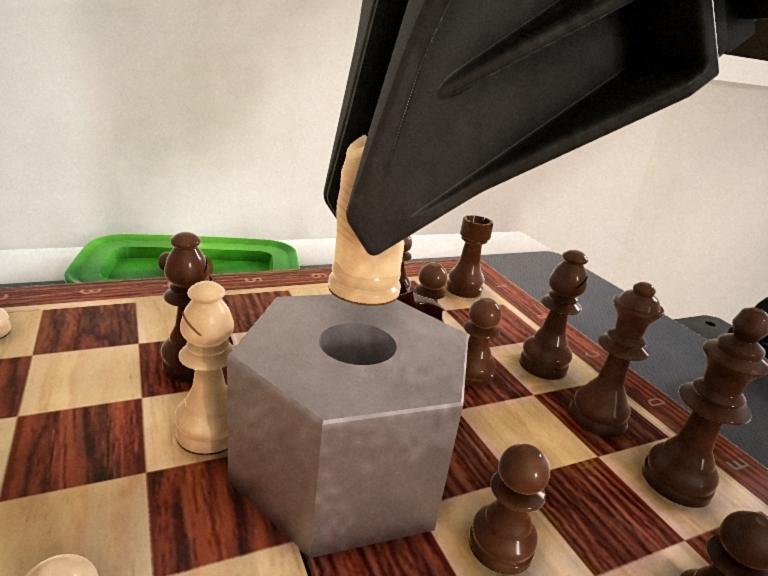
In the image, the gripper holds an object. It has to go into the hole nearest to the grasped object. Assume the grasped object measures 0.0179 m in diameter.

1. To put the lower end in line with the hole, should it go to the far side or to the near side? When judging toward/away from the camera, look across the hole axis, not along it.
Near side

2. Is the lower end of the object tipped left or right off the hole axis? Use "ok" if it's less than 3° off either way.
ok

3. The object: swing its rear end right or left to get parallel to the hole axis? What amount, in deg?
Left, 1°

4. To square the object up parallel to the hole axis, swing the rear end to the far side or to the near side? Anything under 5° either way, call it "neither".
neither

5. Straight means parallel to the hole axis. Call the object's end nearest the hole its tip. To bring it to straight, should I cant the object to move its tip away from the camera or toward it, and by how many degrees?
Tip away from the camera, 2°

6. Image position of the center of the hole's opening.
[358, 342]

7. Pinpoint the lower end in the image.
[363, 289]

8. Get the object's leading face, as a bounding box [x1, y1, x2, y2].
[328, 275, 399, 305]

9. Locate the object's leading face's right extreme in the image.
[399, 294]

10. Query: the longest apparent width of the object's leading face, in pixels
72 px

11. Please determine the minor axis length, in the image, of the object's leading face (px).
29 px

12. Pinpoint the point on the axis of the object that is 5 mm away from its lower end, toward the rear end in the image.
[366, 271]

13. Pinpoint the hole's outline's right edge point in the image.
[396, 347]

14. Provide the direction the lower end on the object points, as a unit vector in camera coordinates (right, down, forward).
[-0.13, 0.91, 0.40]

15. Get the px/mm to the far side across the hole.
2.2

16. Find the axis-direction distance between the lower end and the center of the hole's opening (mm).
8.7 mm

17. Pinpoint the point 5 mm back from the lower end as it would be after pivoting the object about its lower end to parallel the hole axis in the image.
[365, 271]

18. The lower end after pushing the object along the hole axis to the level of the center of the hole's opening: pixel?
[360, 319]

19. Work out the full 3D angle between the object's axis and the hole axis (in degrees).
2°
